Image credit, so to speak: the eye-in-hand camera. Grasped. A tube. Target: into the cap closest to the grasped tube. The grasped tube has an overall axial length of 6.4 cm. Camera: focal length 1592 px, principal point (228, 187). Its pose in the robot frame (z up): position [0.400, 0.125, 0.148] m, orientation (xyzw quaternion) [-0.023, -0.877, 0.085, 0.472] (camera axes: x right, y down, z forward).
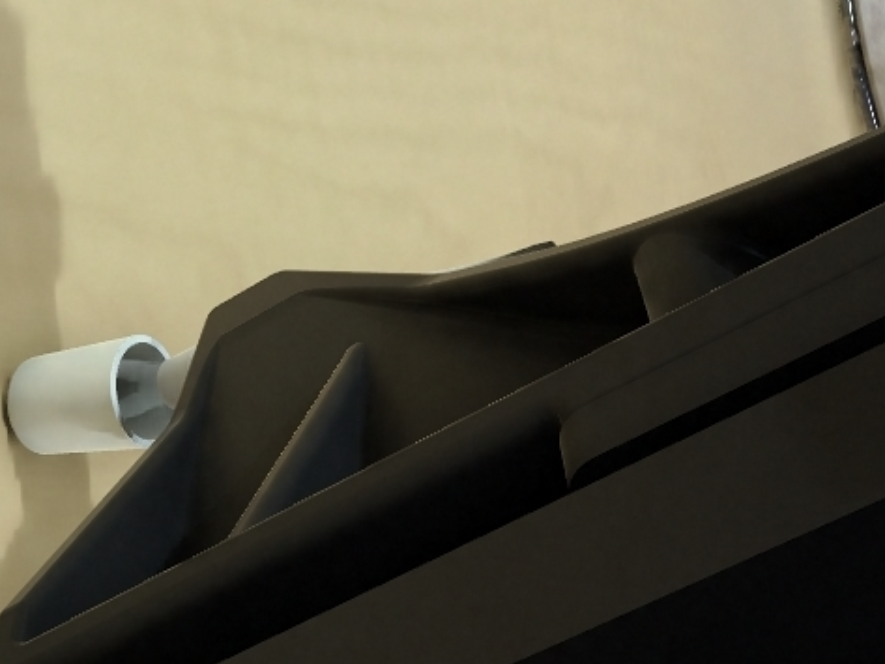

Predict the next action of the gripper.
Swing the tube's rear end 2.4 degrees down in the image and 5.6 degrees away from the camera, pivoting on its leading end. Shift the tube 1.5 mm toward the camera. Then push it straight in.
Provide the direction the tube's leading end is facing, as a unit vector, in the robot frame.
[-0.10, 0.04, -0.99]
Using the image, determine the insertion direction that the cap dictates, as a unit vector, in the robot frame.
[0.00, 0.00, -1.00]
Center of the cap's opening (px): (146, 390)
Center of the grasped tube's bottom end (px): (171, 384)
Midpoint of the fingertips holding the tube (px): (296, 343)
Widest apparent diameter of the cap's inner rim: 97 px
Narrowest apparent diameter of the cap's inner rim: 58 px
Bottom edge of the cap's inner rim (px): (152, 439)
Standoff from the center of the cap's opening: 3.0 mm
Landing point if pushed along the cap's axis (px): (153, 386)
